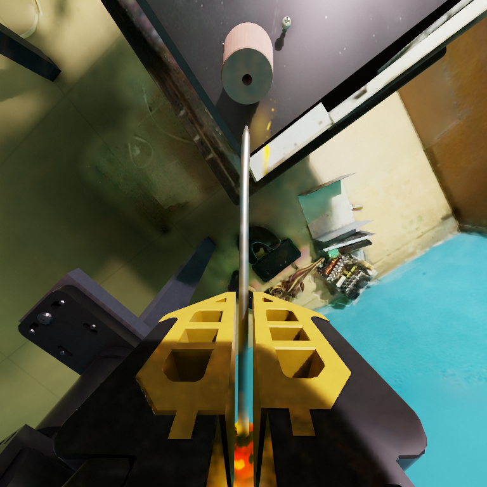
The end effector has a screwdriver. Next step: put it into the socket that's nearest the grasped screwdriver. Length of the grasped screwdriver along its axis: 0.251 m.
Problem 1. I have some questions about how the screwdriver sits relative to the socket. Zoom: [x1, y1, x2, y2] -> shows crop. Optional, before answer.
[180, 50, 310, 180]
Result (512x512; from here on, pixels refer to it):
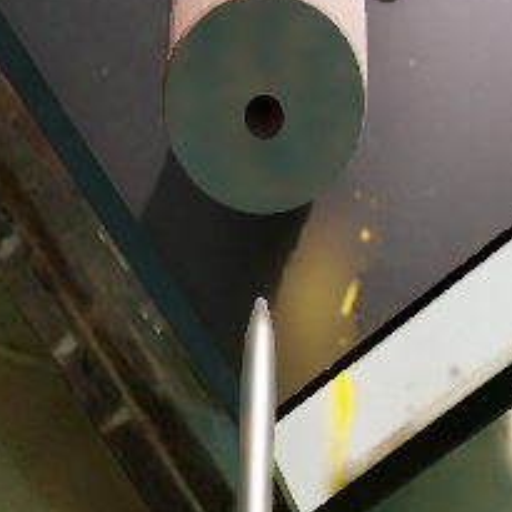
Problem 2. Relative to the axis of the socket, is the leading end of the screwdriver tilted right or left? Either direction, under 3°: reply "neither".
neither
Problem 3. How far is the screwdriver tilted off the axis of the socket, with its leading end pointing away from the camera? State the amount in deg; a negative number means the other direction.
-7
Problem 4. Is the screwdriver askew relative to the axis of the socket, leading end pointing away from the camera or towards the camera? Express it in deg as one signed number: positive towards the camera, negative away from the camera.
7
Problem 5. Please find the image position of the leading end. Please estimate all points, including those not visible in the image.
(260, 301)
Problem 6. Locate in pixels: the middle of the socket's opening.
(264, 117)
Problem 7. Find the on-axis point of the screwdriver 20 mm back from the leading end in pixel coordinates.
(258, 439)
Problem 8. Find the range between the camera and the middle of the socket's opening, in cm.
14.3 cm
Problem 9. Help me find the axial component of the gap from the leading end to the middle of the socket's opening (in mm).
32.6 mm
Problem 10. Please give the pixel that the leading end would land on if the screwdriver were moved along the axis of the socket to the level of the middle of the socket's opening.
(264, 118)
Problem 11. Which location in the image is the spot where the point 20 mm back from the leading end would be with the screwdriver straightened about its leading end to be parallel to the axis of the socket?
(258, 427)
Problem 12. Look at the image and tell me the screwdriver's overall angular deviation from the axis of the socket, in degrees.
7°
